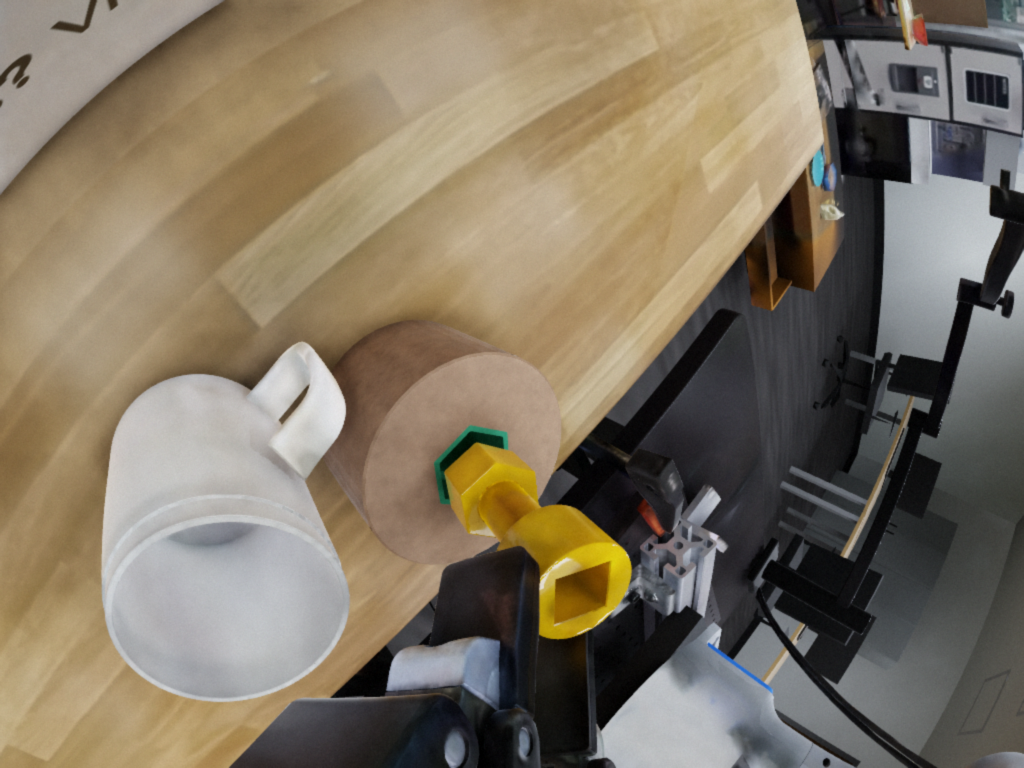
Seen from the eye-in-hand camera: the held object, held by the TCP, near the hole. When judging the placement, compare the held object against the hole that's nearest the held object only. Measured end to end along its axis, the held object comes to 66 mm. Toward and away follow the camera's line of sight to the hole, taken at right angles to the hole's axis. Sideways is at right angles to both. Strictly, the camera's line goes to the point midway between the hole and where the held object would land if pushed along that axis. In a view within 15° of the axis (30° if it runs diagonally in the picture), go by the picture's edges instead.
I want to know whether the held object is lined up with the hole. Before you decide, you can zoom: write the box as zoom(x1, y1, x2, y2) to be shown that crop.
zoom(390, 340, 740, 690)
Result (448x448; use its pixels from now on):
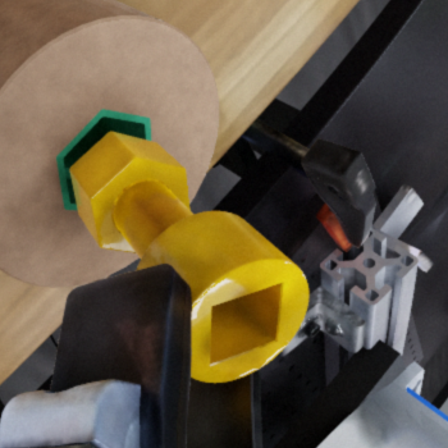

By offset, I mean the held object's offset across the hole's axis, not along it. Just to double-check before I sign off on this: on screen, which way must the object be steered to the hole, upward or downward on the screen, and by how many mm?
Upward, 2 mm

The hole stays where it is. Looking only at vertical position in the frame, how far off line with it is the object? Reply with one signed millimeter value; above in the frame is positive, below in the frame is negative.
-2 mm

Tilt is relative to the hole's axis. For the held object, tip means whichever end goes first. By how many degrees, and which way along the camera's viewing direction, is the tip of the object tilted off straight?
13.7° away from the camera
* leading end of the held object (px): [117, 178]
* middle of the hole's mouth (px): [107, 163]
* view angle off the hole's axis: 44.5°
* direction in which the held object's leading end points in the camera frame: [-0.40, -0.25, 0.88]
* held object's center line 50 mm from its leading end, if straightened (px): [249, 280]
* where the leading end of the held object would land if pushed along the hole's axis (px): [103, 167]
